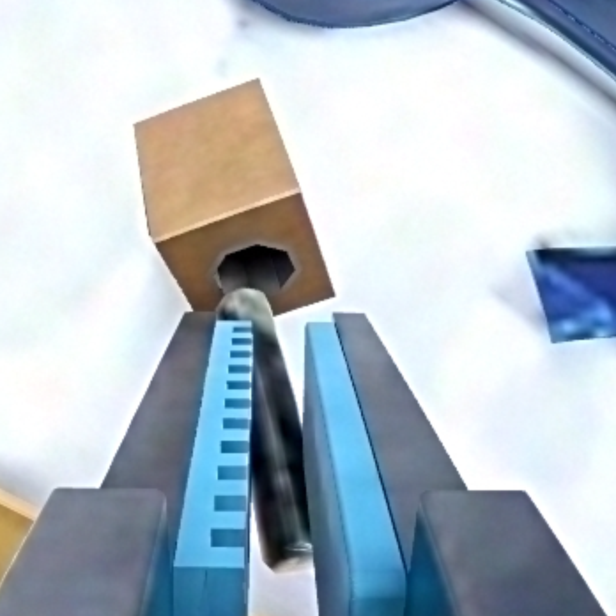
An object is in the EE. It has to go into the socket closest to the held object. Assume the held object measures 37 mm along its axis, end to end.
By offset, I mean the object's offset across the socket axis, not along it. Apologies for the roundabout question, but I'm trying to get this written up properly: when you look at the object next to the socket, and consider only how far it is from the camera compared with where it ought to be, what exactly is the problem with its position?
It's too far from the camera

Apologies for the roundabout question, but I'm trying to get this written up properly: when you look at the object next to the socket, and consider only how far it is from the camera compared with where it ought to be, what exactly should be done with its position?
Move it closer to the camera

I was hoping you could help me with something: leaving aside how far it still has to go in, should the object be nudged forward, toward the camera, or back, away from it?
forward

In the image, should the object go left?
No

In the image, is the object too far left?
Yes

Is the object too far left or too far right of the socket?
left
